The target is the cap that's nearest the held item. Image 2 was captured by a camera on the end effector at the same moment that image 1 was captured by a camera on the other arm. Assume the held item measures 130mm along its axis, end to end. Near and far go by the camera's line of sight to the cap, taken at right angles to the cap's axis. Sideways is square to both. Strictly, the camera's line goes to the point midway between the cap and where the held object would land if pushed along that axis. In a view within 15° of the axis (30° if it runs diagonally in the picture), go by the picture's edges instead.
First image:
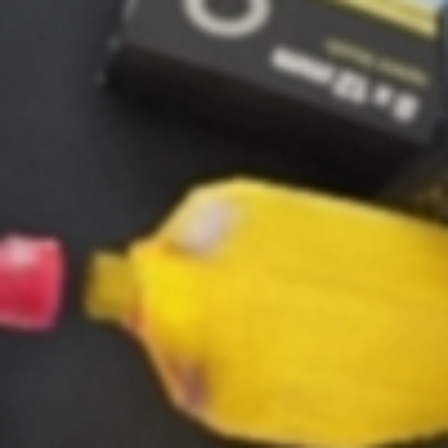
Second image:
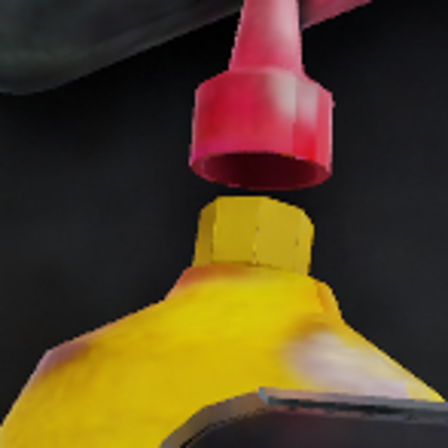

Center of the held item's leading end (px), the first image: [91, 283]
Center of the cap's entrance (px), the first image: [49, 286]
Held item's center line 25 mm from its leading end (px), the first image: [196, 301]
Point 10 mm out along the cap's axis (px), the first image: [90, 292]
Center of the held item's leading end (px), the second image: [257, 218]
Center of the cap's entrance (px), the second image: [259, 169]
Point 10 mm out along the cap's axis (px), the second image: [254, 238]
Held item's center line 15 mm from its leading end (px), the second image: [244, 323]
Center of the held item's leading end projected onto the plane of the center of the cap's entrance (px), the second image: [262, 157]
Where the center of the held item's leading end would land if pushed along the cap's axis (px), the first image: [55, 278]
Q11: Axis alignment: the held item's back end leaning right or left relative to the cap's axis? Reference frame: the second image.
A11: Left
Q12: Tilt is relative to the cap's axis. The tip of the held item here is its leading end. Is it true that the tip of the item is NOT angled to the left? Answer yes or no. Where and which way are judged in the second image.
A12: yes
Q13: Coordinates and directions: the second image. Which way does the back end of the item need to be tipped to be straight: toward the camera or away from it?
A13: The back end needs to be tipped away from the camera.
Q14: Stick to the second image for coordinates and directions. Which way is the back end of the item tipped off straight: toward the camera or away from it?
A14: The back end is tipped toward the camera.
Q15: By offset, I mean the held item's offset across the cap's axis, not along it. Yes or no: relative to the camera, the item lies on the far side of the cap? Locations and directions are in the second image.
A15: No
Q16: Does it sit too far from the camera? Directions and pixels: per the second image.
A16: No.
